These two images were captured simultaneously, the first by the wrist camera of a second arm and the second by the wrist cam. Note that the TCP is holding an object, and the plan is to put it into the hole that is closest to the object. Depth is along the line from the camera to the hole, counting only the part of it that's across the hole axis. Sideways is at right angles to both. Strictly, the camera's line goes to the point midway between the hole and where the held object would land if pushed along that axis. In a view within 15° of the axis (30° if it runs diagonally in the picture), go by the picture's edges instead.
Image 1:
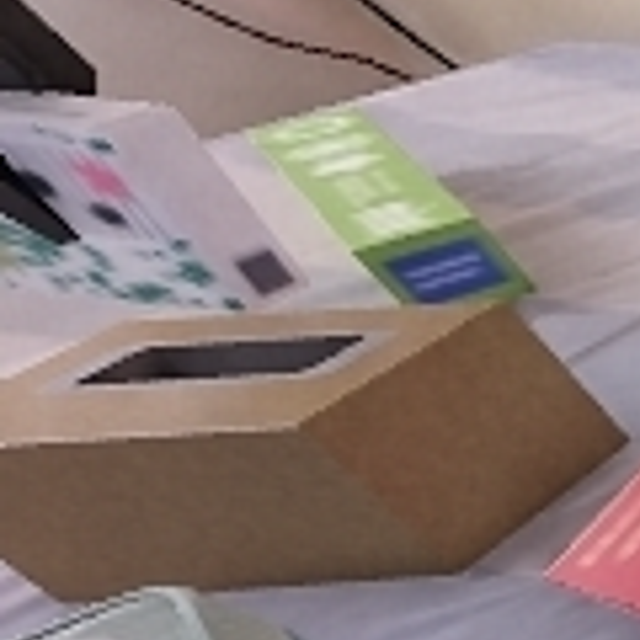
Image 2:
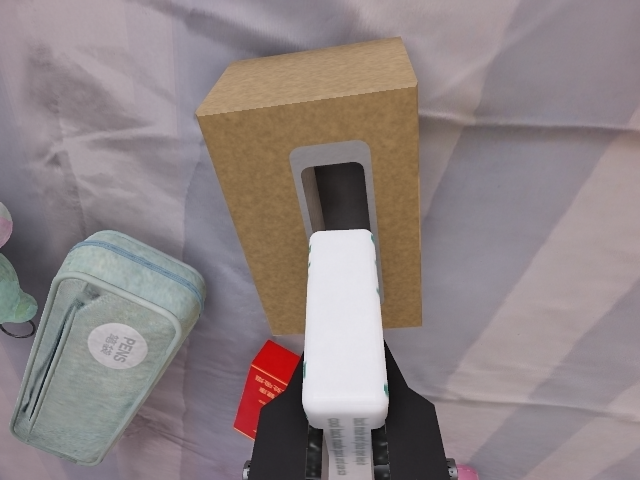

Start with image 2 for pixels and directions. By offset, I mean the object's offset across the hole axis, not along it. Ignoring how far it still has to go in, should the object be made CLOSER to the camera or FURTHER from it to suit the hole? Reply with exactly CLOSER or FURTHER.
CLOSER

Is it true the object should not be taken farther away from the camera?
Yes

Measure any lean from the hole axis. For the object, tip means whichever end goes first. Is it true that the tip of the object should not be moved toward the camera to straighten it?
Yes

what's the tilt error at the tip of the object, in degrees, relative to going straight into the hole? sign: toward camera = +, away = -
+9°

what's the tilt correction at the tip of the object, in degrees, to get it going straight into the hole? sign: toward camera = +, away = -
-9°

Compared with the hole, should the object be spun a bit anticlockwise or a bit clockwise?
anticlockwise

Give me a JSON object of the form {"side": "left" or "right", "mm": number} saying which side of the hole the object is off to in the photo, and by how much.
{"side": "right", "mm": 1.1}

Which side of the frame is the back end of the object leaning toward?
Right

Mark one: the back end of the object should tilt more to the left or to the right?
left
